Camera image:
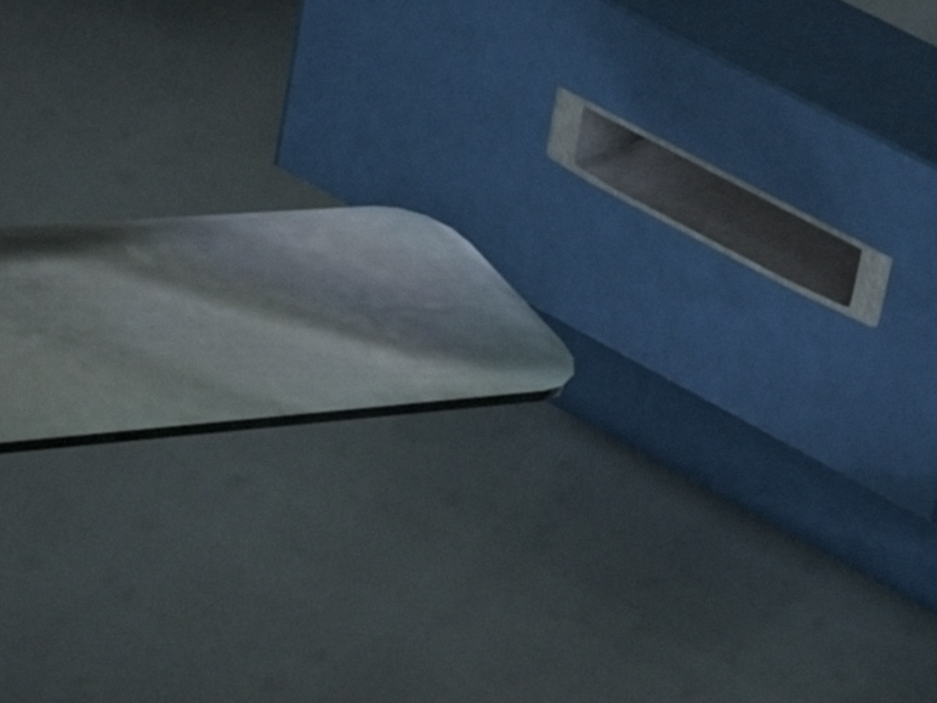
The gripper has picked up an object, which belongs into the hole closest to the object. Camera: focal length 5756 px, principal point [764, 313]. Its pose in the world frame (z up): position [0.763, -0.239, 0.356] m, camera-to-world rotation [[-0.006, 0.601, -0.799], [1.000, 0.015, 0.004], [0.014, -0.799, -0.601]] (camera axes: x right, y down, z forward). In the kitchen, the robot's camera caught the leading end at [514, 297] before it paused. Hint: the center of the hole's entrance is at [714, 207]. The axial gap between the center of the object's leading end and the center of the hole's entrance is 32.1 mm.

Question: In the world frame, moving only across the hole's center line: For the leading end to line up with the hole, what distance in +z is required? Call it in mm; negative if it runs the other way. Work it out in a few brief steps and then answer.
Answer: Move down in the image ≈ -1.6 mm, along [0.55, 0.35, -0.76]
Move away from the camera ≈ 1.4 mm, along [-0.38, -0.70, -0.60]
z: -1.6 × -0.76 + 1.4 × -0.6 = 0.4 mm
Answer: 0.4
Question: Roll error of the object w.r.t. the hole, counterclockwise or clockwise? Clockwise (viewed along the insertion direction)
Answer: Clockwise
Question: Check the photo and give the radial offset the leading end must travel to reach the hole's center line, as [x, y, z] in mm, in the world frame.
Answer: [-1.4, -1.6, 0.4]
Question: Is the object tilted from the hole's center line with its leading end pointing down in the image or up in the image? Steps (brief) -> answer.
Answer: Leading end at [514, 297]
50 mm back along its center line: [57, 340]
If it were straight, that would be at [136, 433]
The difference has a component of 115.2 px up in the image
At about 11.52 px/mm, that's 115.2 / 11.52 = 10.0 mm
Its tail end leans asin(10.0 / 50) = 12° that way, so its leading end points down in the image
Answer: Down
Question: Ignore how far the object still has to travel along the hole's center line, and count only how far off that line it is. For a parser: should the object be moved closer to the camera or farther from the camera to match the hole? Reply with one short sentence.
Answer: It should be moved farther from the camera.
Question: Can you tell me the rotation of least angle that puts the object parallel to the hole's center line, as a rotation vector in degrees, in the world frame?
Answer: [0, 5, 13]
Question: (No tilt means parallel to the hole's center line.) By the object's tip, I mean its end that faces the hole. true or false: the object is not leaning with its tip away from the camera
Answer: true
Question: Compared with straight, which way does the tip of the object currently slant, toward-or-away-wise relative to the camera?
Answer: Toward the camera
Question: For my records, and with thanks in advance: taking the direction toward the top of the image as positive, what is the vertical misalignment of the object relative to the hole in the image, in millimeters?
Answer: -1.6 mm
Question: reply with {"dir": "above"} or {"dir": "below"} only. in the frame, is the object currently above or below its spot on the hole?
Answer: {"dir": "below"}
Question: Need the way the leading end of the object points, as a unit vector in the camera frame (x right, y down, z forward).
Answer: [0.77, -0.08, 0.63]
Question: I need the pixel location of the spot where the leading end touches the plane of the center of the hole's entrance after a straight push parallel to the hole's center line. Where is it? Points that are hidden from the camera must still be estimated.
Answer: [730, 219]
